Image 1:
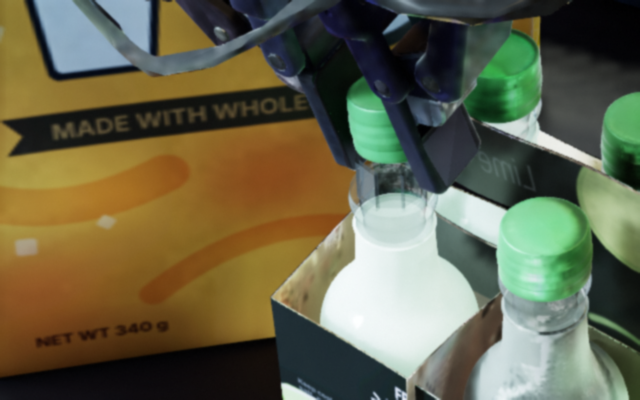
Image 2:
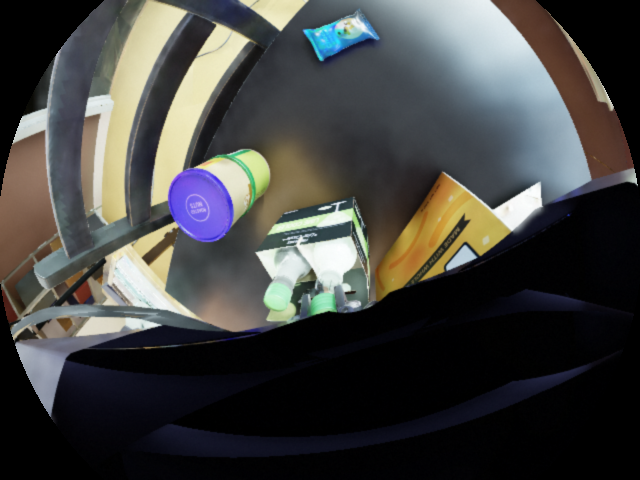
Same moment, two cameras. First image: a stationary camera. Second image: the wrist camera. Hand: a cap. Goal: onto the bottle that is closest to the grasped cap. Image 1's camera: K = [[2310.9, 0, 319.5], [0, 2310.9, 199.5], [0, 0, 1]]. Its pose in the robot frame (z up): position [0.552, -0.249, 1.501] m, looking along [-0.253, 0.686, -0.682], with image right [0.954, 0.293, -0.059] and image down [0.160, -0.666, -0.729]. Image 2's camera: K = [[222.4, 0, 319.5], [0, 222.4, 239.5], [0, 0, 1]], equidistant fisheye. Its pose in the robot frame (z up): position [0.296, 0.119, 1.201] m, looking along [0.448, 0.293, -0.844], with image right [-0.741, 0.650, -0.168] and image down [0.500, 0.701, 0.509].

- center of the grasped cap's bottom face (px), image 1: [399, 141]
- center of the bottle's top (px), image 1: [390, 152]
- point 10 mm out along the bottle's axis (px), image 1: [389, 125]
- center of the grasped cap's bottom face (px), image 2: [325, 302]
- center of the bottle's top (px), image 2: [326, 297]
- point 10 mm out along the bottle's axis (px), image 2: [324, 306]
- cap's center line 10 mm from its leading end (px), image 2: [326, 310]
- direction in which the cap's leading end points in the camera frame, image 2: [-0.05, -0.52, 0.86]
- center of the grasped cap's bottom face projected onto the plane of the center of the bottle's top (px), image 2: [325, 299]
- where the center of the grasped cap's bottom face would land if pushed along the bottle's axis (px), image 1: [399, 149]
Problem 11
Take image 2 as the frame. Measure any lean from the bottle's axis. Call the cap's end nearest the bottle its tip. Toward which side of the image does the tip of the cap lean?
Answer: Left
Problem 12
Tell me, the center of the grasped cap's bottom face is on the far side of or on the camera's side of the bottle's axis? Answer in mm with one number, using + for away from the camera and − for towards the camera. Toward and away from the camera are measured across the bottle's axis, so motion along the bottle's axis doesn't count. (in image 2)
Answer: 3
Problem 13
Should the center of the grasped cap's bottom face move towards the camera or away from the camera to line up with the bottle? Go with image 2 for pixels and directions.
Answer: towards
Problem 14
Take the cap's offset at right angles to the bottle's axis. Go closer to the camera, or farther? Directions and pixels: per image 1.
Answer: Closer.
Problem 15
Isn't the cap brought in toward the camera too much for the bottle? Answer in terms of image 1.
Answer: No
